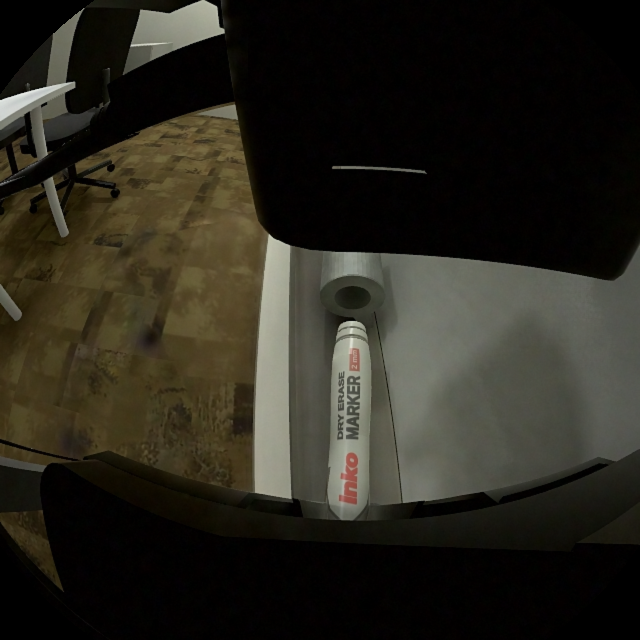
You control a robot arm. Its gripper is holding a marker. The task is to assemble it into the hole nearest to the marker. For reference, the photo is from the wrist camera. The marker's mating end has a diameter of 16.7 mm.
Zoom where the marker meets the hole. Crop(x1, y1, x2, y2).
crop(230, 280, 460, 510)
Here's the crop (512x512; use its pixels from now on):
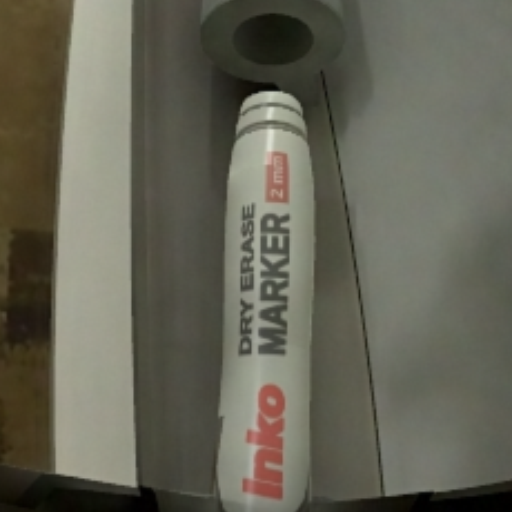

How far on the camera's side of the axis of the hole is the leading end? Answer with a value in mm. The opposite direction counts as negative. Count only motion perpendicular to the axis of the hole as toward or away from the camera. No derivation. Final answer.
+0.7
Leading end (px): (271,109)
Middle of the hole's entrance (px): (272,40)
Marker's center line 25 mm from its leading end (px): (270,214)
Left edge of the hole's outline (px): (232,41)
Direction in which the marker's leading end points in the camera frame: [0.07, -0.77, 0.63]
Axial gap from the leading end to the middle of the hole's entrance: 19.5 mm
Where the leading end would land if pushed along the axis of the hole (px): (270,38)
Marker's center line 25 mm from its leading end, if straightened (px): (270,218)
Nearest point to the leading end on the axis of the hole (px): (273,111)
